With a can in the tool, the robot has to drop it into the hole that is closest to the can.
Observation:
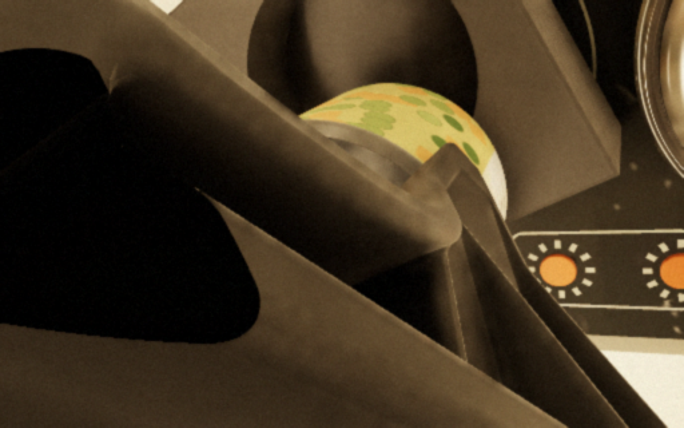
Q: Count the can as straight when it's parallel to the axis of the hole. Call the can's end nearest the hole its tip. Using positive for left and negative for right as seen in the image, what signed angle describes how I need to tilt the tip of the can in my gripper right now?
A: -2°
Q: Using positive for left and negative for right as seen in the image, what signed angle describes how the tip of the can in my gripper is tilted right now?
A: 2°
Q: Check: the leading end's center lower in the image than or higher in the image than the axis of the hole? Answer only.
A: lower
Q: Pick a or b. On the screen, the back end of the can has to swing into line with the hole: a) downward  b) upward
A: a
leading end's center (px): (392, 196)
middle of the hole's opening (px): (354, 82)
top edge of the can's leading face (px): (399, 83)
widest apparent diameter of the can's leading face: 225 px
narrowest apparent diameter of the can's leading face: 205 px
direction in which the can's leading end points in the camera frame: [0.34, -0.33, 0.88]
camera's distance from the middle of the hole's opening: 17.7 cm
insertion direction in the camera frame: [0.38, -0.41, 0.83]
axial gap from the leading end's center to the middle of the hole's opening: 4 mm
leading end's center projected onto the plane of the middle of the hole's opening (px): (396, 191)
